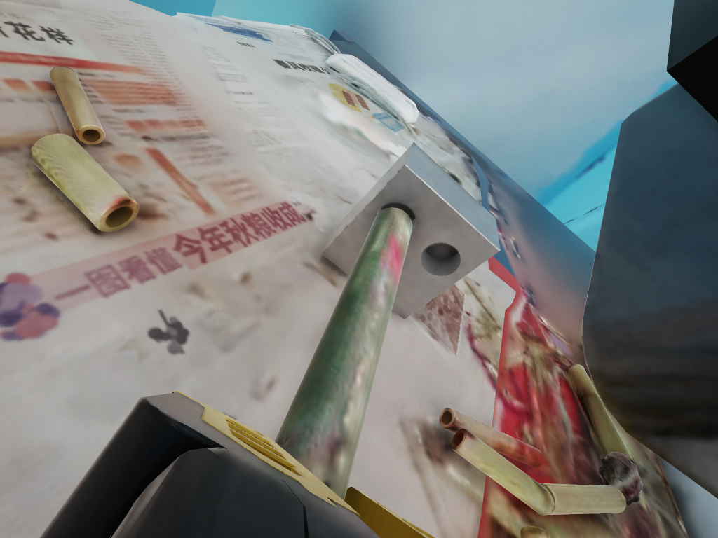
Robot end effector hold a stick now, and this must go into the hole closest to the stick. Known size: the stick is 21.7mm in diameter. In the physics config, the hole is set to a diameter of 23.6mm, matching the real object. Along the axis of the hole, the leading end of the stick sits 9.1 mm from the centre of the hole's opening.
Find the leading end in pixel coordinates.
(393,225)

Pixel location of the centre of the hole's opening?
(395,221)

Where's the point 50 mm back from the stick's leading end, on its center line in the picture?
(375,274)

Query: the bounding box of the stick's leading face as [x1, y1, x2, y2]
[374, 207, 412, 241]

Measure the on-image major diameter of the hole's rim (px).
40 px

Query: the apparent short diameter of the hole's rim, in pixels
36 px

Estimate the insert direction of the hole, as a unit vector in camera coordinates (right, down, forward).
[0.23, -0.56, 0.80]

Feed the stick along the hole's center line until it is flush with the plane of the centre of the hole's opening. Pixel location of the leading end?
(395,217)

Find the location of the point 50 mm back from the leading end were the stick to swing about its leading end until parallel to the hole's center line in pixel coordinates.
(376,275)

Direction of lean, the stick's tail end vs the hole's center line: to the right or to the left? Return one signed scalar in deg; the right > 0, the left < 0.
0

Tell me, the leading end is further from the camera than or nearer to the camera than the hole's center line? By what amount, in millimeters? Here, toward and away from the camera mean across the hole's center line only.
nearer, 2.0 mm

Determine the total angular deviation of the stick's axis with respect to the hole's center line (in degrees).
1°
